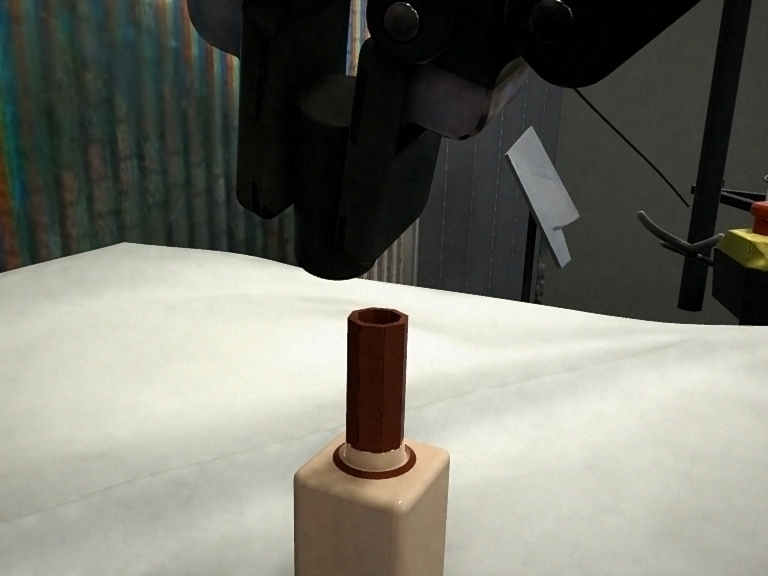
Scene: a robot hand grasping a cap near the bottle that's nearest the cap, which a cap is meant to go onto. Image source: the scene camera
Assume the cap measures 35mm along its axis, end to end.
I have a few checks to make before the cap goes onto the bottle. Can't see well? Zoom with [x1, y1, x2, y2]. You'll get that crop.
[130, 70, 510, 450]
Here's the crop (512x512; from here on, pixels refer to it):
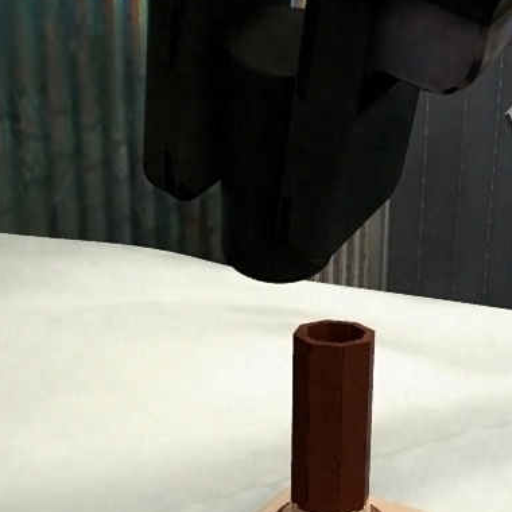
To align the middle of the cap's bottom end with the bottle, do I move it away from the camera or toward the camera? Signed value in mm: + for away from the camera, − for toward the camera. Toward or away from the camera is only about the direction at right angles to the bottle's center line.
-0.6
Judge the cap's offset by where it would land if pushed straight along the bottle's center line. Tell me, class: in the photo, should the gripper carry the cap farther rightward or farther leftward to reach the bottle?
It should carry it farther rightward.
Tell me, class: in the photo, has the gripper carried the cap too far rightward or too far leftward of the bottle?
It has carried it too far leftward.
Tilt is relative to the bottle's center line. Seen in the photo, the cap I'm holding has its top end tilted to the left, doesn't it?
No
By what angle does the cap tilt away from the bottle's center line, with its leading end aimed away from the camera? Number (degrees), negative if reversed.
29
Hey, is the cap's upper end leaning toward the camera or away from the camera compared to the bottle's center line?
toward
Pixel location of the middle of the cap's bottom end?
(277, 245)
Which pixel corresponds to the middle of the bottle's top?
(334, 332)
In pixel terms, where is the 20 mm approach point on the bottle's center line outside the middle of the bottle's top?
(337, 203)
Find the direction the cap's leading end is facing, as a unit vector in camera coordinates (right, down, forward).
[-0.10, 0.70, 0.71]
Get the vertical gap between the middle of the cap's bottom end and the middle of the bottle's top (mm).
13.4 mm
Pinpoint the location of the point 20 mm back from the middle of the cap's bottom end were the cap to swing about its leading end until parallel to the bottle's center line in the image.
(278, 109)
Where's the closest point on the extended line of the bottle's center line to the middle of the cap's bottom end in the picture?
(336, 247)
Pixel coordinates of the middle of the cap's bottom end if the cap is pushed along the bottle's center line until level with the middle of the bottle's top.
(276, 330)
